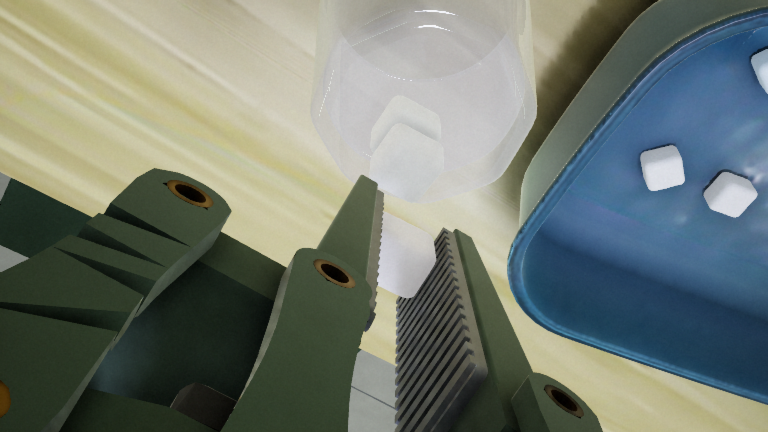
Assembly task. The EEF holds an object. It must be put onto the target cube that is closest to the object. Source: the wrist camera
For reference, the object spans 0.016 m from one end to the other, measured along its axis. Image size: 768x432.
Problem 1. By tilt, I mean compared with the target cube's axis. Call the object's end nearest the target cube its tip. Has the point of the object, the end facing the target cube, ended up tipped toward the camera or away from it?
Away from it
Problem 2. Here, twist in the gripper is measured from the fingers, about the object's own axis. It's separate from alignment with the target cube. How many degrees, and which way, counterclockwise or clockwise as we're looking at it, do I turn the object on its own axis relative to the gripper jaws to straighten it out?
3 degrees clockwise
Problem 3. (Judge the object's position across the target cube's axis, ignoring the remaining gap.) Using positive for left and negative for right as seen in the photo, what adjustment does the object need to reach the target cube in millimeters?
-1.9 mm
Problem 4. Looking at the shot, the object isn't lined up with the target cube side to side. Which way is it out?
Left
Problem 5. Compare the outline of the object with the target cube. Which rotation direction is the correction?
Clockwise
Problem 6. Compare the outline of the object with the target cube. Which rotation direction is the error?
Counterclockwise
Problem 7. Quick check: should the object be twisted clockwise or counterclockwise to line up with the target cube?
clockwise
